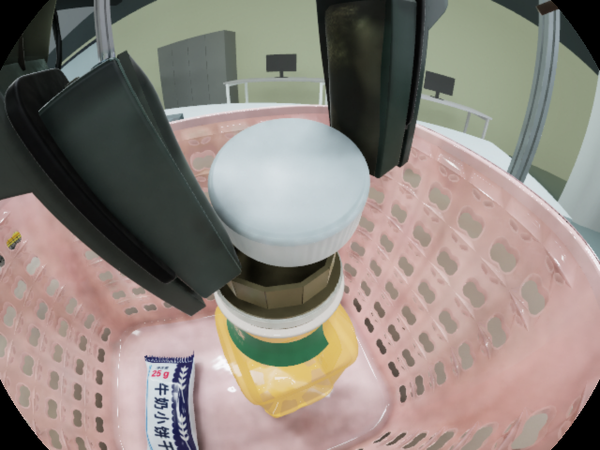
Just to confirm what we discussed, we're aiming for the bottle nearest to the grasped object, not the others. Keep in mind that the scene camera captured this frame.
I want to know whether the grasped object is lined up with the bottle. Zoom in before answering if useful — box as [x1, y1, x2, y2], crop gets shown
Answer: [190, 90, 420, 320]
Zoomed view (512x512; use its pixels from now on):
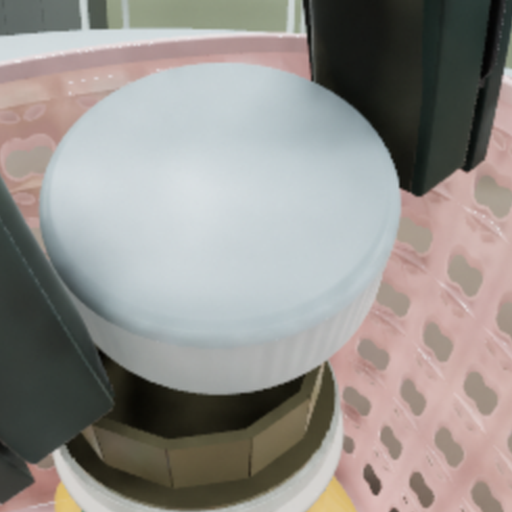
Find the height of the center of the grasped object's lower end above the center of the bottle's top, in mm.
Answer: 9.7
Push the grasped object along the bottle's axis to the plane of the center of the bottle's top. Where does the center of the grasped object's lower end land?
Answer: (222, 301)
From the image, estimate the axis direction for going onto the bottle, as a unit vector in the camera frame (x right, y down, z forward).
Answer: [-0.01, 0.78, 0.63]
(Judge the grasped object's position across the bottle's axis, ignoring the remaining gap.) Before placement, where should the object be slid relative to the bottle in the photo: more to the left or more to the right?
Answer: It should be slid more to the left.
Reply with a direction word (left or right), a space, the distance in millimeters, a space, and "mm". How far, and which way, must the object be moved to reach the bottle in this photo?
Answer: left 4.3 mm
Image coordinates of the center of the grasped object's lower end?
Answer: (221, 239)
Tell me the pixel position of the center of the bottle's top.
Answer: (189, 336)
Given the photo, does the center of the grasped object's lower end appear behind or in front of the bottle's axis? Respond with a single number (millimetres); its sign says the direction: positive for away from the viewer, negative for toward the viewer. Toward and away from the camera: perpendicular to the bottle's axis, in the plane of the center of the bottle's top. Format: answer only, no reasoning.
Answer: 6.5
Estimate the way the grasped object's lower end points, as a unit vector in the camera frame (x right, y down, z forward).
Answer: [-0.01, 0.47, 0.89]
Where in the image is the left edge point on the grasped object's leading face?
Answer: (64, 250)
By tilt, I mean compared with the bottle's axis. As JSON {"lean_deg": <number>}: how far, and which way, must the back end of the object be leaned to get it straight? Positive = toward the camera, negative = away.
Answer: {"lean_deg": -23}
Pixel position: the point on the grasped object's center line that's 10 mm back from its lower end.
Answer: (218, 185)
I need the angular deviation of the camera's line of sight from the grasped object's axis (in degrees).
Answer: 35
